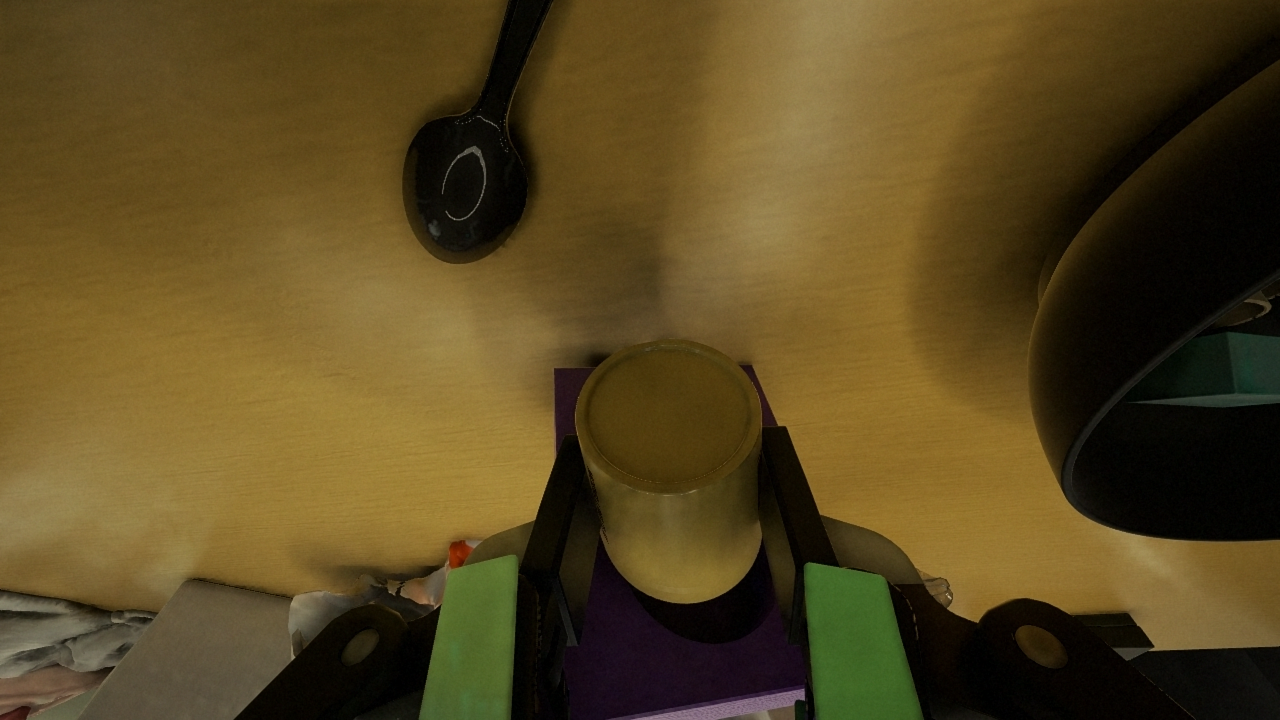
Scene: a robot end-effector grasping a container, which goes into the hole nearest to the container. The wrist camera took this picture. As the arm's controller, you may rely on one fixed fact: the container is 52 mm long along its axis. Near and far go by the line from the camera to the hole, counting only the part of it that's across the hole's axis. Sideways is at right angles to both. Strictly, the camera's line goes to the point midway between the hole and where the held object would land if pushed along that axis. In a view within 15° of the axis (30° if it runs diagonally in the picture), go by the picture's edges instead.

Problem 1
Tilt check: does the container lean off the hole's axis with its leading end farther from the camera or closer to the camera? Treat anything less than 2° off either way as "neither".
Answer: Farther
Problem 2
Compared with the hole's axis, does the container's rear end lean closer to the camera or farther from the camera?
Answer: Closer
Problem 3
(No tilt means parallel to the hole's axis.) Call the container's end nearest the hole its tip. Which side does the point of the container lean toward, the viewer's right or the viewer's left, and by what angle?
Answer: The viewer's right, 12.0°
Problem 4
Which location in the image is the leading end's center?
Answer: (679, 512)
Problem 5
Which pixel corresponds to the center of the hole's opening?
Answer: (699, 546)
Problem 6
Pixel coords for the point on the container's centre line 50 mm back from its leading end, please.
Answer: (666, 405)
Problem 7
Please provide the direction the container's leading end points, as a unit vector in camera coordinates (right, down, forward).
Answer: [0.12, 0.68, 0.73]
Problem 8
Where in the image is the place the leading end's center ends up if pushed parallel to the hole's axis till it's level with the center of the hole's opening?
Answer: (671, 530)
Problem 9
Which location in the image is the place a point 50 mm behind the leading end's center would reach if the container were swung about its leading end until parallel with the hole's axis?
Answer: (728, 402)
